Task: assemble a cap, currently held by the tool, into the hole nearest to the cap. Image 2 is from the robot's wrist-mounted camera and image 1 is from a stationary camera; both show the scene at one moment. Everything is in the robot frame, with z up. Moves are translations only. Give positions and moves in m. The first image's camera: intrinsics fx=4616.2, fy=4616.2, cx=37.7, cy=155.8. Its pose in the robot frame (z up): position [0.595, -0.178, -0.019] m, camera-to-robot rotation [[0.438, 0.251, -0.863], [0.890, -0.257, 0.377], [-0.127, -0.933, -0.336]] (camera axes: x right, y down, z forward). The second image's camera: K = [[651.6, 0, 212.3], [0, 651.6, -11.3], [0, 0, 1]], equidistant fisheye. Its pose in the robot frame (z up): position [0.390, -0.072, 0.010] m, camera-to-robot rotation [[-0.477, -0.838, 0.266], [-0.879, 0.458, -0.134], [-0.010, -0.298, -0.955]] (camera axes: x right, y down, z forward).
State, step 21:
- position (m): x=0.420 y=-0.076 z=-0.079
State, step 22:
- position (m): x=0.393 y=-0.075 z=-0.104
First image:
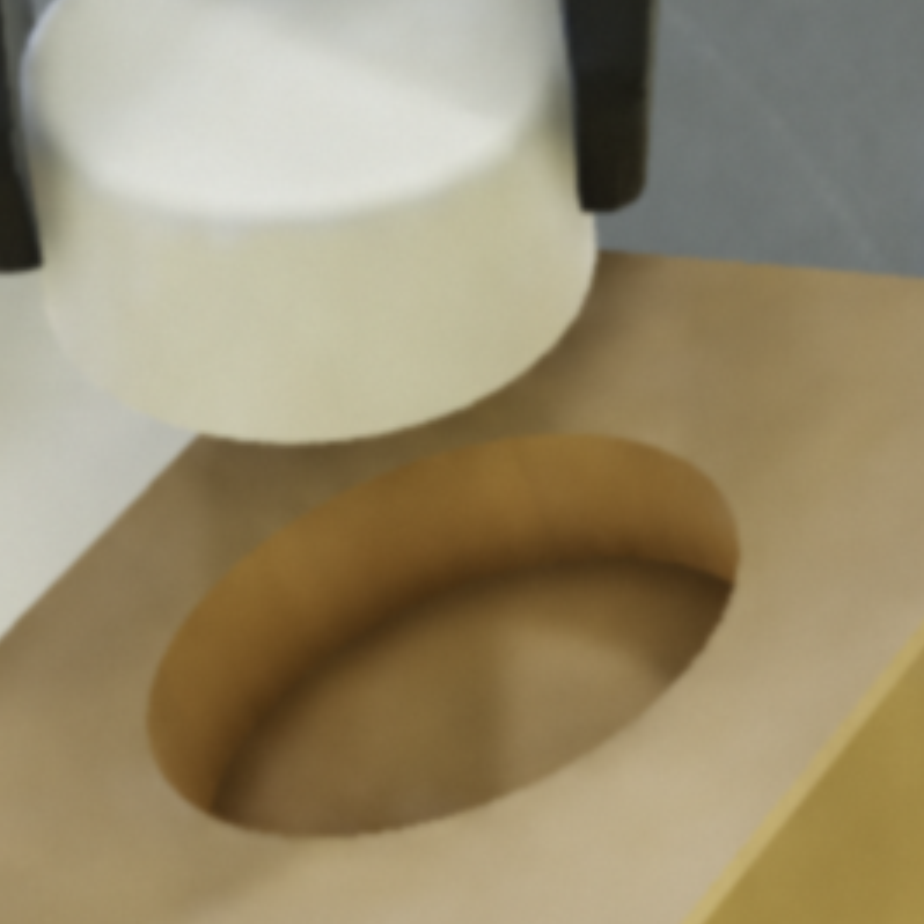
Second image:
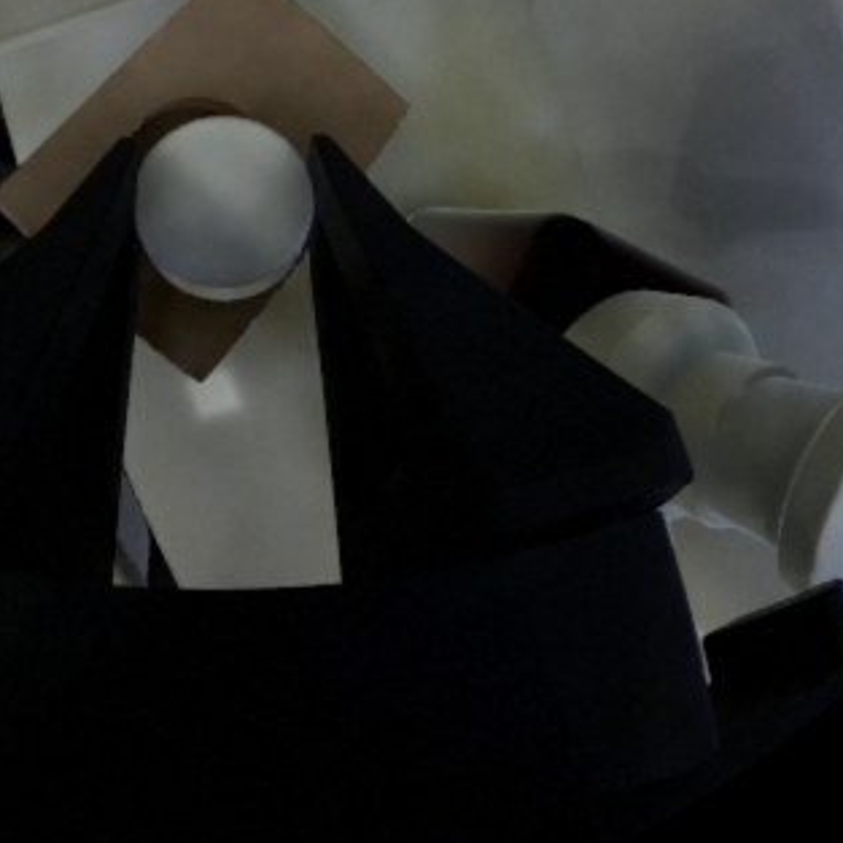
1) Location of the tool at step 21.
x=0.420 y=-0.076 z=-0.079
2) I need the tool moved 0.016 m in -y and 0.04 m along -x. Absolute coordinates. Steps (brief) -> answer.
Now at x=0.393 y=-0.075 z=-0.104
Move by x=-0.040 y=-0.016 z=0.000
x: 0.393 - 0.040 = 0.353
y: -0.075 - 0.016 = -0.091
z: -0.104 + 0.000 = -0.104
Answer: x=0.353 y=-0.091 z=-0.104
